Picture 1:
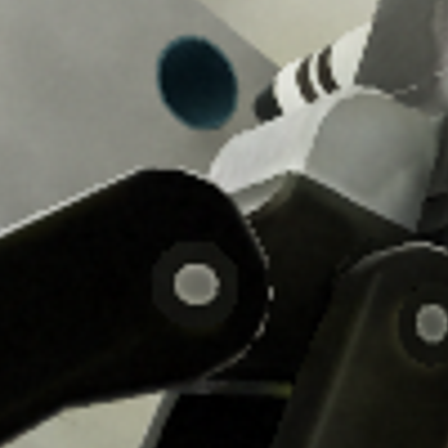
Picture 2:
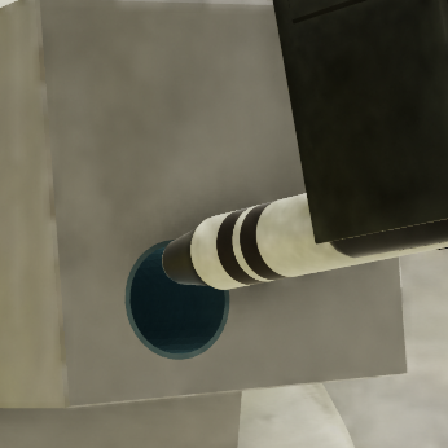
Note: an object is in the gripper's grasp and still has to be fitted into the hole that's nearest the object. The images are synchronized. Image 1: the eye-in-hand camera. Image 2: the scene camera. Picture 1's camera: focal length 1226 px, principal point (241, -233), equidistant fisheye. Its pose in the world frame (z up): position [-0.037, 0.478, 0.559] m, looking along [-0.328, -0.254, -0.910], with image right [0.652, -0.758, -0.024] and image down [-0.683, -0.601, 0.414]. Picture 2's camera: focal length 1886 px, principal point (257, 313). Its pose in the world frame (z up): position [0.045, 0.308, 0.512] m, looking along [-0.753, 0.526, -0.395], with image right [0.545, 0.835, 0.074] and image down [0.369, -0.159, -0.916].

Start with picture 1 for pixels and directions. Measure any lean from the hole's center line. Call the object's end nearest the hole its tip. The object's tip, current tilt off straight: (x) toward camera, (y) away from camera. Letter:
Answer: y

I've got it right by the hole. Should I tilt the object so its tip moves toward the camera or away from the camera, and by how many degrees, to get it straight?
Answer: Tip toward the camera, 5°

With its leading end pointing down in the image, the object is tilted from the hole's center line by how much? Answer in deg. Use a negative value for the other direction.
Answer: 2

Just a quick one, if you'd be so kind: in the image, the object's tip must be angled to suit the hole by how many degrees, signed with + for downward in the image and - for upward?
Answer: -2°

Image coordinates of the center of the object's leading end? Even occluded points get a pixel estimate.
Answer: (265, 110)

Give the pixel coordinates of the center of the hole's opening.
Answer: (198, 82)

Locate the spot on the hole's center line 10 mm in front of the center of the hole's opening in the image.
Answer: (240, 62)

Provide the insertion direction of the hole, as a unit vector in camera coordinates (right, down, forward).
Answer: [-0.58, 0.45, 0.67]

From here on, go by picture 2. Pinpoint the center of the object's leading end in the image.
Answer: (176, 262)

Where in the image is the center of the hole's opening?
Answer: (178, 299)

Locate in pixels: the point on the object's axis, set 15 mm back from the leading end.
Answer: (256, 245)

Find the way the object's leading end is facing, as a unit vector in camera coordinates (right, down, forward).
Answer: [-0.58, 0.10, 0.81]

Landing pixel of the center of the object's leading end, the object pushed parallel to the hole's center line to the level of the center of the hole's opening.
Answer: (130, 268)

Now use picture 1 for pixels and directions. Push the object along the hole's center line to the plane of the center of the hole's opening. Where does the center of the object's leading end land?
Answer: (218, 129)

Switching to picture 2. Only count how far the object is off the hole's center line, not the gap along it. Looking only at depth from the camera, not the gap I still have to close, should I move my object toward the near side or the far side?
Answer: Toward the far side.

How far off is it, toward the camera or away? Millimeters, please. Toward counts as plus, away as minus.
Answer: +5.7 mm
